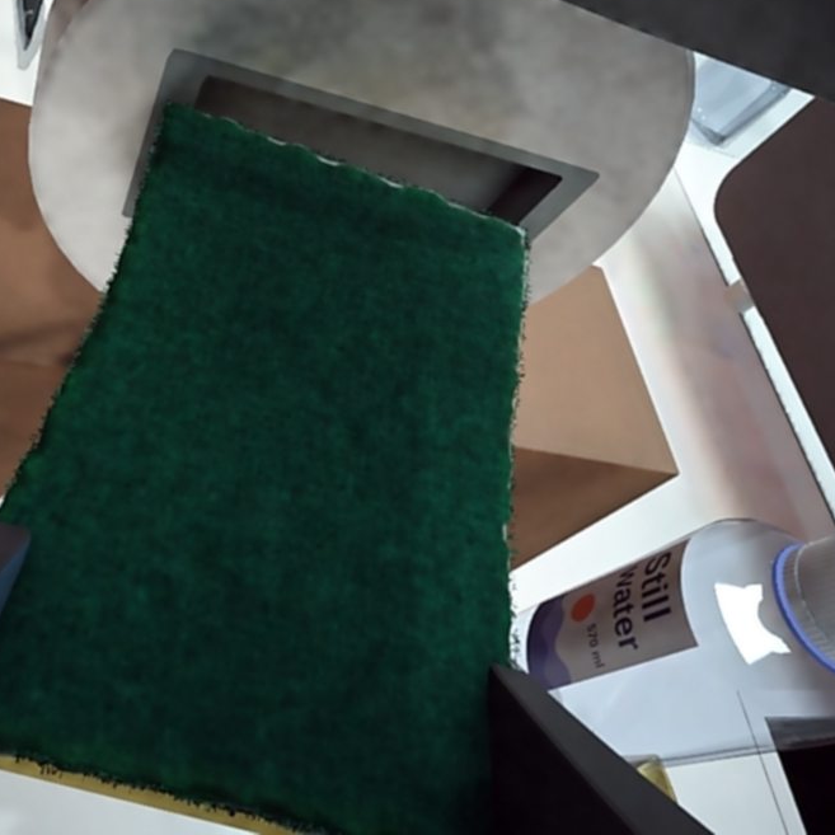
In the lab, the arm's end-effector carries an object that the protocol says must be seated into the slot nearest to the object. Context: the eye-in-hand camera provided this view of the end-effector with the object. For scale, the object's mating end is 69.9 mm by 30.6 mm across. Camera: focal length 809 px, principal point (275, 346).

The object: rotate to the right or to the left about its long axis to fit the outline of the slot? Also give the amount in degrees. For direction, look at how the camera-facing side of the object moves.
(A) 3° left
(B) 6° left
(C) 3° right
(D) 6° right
D

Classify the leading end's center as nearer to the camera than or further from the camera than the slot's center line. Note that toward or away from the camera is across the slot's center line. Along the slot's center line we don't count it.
nearer

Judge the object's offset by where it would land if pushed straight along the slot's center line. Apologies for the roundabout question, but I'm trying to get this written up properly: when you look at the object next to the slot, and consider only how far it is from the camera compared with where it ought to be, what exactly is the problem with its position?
It's too close to the camera

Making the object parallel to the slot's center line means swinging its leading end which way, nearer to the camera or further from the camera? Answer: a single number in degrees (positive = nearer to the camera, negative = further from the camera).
5

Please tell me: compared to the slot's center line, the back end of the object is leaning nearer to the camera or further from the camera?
nearer
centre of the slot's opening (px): (357, 194)
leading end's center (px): (326, 212)
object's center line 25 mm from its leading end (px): (304, 315)
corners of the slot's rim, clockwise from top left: (207, 72), (565, 176), (464, 281), (151, 211)
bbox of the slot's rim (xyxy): [151, 72, 565, 281]
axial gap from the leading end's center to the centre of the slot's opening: 8 mm
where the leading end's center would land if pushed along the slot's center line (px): (323, 183)
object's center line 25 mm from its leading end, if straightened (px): (340, 320)
